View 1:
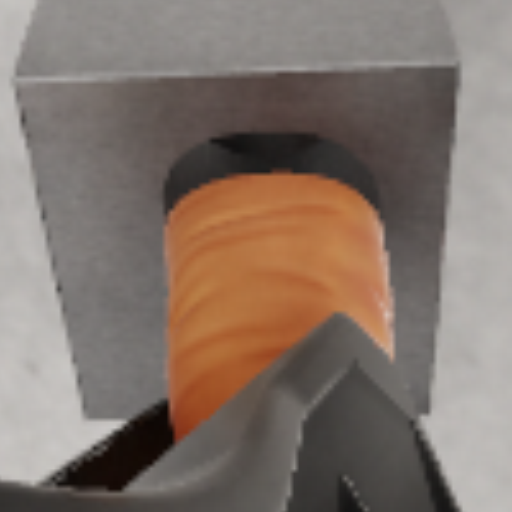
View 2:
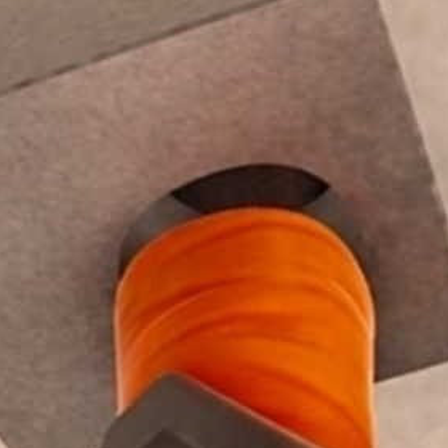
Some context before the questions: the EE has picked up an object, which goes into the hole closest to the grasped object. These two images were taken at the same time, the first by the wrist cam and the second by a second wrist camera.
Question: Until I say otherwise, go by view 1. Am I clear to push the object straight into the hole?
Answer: Yes. It's lined up and straight, so slide it straight in.
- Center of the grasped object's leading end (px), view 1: (270, 244)
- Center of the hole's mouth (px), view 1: (267, 216)
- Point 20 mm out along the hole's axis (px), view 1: (271, 322)
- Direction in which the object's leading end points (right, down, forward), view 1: [0.02, -0.57, 0.82]
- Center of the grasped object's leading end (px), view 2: (244, 302)
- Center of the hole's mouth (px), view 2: (244, 271)
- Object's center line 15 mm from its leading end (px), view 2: (242, 393)
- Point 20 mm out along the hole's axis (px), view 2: (244, 383)
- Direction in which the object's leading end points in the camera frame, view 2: [-0.07, -0.50, 0.86]
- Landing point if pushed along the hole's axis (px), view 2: (244, 273)
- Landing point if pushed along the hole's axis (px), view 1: (269, 217)
